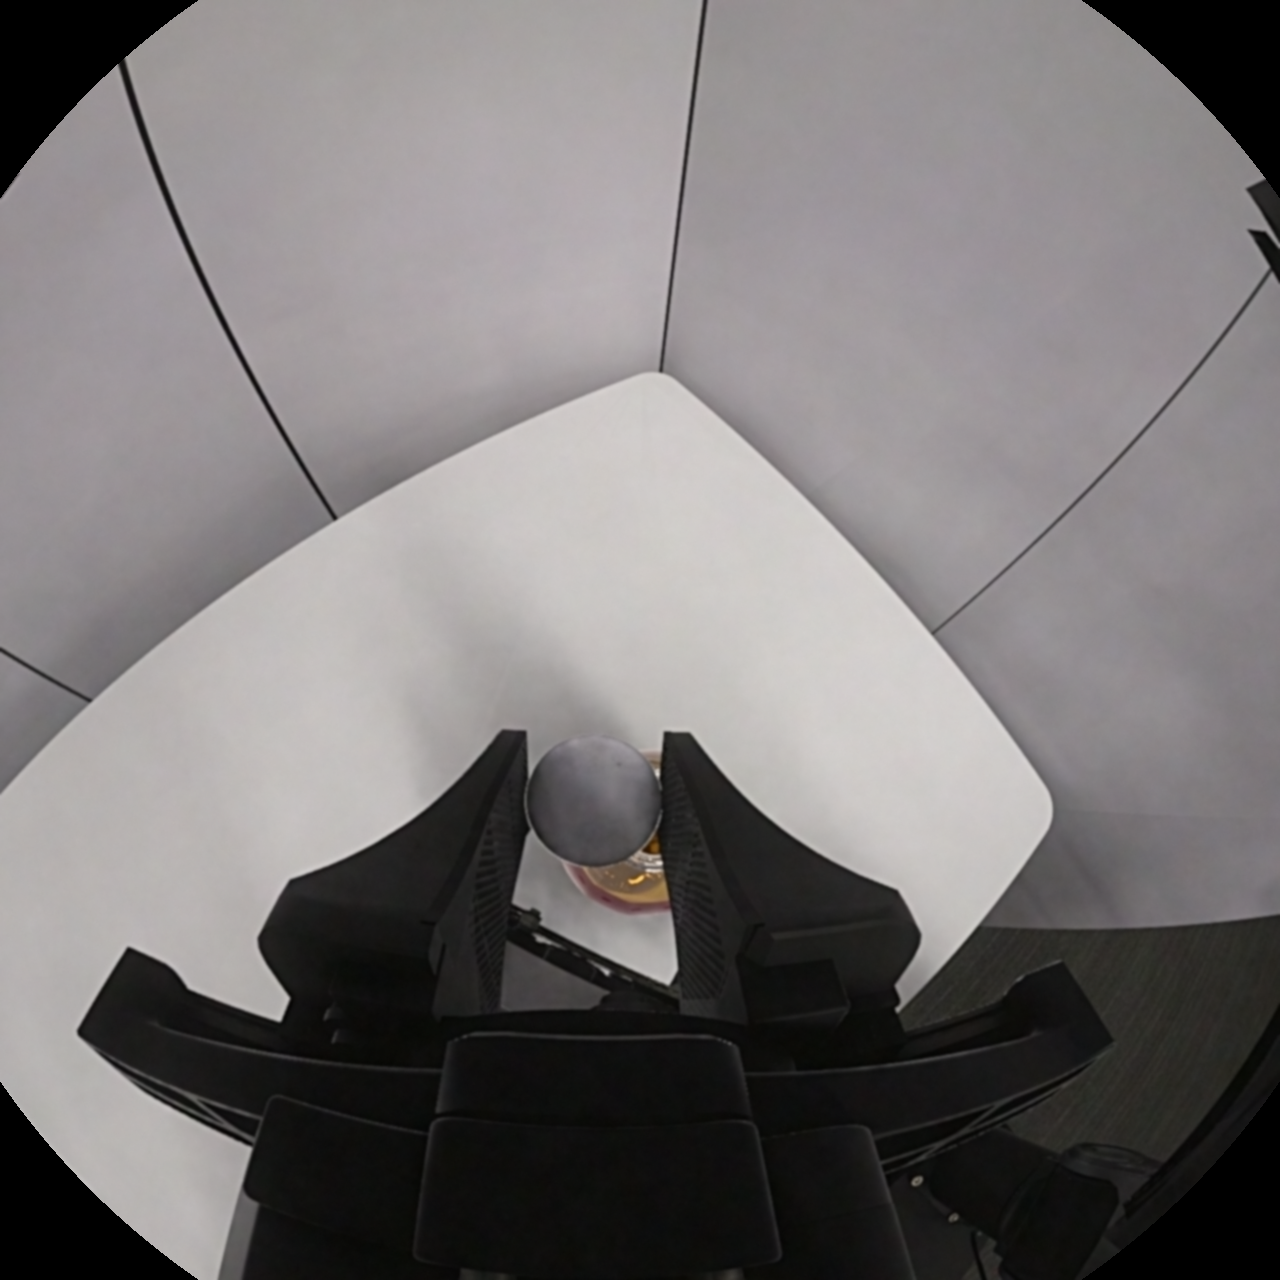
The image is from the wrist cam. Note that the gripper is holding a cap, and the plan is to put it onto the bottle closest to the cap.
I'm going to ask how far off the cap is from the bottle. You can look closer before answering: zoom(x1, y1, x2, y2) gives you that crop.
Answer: zoom(390, 620, 800, 1030)
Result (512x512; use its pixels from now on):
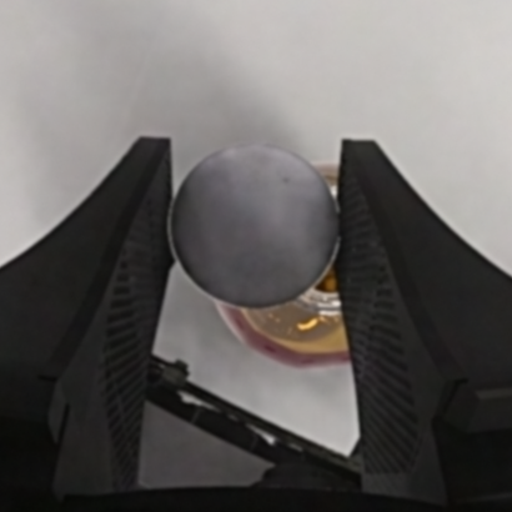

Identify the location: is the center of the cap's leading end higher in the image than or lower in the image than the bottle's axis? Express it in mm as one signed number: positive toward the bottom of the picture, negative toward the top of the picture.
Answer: -0.4

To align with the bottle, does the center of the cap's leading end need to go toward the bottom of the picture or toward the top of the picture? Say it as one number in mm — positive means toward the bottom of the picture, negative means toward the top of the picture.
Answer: 0.4

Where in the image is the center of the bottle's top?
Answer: x=336, y=242

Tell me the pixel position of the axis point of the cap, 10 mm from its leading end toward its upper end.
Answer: x=254, y=225

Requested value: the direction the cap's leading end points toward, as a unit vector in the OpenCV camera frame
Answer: [-0.05, 0.41, 0.91]

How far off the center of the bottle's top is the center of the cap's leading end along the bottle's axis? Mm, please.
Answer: Hard to tell from nearly end-on: about 11 to 26 mm. A side view would help.

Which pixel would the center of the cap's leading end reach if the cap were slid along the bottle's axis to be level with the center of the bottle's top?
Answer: x=257, y=239

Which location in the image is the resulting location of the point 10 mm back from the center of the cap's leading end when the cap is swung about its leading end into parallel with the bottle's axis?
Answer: x=254, y=225
